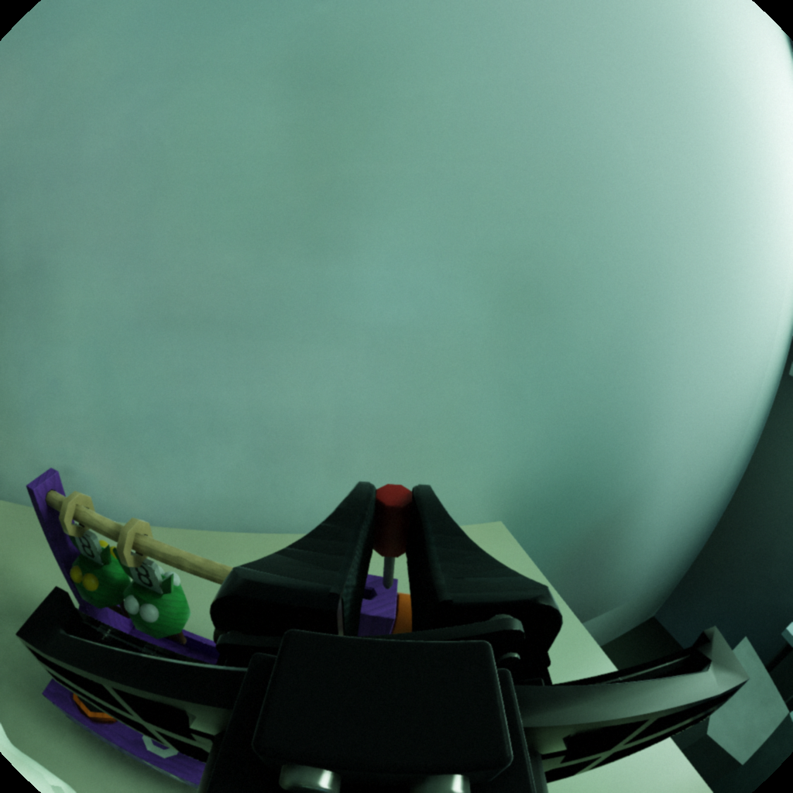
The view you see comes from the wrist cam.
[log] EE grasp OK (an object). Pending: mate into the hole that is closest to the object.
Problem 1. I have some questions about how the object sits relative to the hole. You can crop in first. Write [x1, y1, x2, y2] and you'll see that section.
[320, 540, 420, 640]
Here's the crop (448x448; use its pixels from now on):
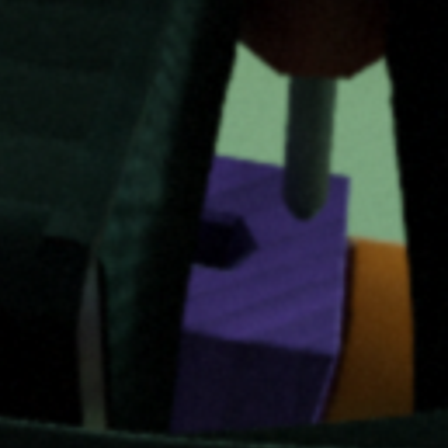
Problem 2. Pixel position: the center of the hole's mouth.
[213, 239]
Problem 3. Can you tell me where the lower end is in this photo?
[303, 213]
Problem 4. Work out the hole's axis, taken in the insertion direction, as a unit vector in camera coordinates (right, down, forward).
[-0.18, 0.93, 0.33]
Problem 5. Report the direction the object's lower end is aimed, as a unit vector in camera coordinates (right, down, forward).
[-0.06, 0.93, 0.36]
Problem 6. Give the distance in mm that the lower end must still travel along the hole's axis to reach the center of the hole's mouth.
3.5 mm
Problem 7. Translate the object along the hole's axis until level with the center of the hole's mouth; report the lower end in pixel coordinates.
[297, 237]
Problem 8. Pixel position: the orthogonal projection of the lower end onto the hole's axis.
[218, 215]
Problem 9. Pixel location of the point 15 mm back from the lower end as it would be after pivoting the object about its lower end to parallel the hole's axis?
[332, 103]
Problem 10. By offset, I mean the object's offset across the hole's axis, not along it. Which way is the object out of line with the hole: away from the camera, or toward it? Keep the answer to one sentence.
It is out of line away from the camera.
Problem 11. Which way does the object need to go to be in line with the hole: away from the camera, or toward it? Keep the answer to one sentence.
It needs to go toward the camera.
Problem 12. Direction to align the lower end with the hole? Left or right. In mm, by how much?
7.4 mm left
